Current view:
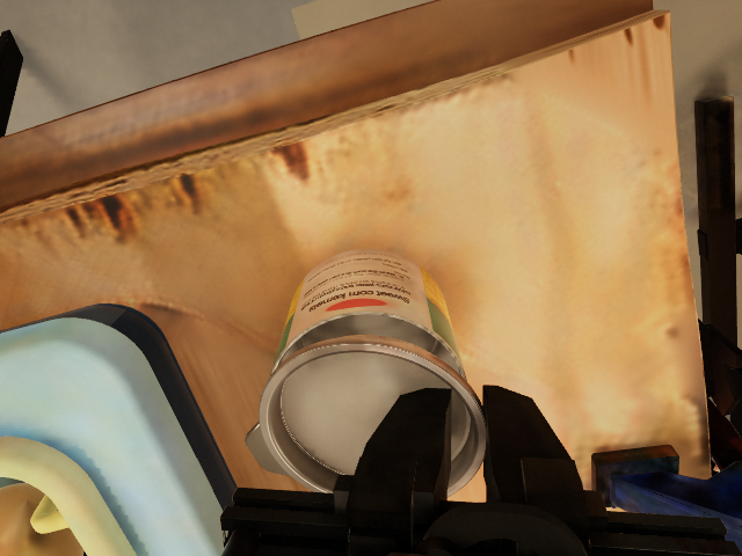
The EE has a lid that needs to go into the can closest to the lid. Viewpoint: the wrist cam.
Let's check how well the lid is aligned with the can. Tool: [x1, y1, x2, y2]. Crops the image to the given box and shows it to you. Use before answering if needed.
[210, 196, 570, 556]
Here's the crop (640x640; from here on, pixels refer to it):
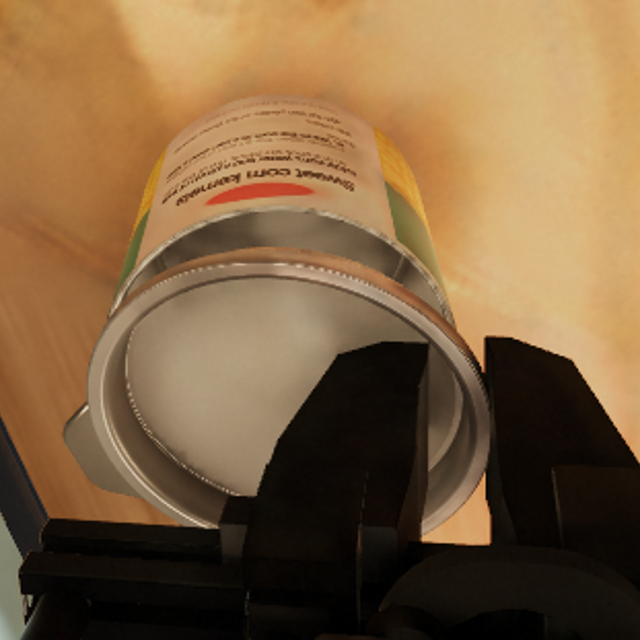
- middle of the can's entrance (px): [280, 366]
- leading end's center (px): [292, 384]
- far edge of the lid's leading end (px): [295, 502]
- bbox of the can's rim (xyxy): [109, 211, 452, 503]
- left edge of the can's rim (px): [108, 366]
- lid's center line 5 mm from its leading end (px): [288, 406]
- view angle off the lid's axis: 44.1°
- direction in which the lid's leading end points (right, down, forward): [0.14, -0.51, 0.85]
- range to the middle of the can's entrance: 18.2 cm
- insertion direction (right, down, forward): [0.00, -0.38, 0.93]
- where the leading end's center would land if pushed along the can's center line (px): [292, 350]
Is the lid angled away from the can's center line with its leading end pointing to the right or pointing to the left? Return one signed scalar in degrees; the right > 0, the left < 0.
8.2
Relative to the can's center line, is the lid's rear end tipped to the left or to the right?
left
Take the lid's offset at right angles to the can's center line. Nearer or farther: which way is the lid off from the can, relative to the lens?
Nearer
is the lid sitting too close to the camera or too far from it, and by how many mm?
too close to the camera, 3.1 mm
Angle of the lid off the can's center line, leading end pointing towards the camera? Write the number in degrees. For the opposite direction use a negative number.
8.7
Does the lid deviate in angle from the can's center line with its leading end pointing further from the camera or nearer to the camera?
nearer
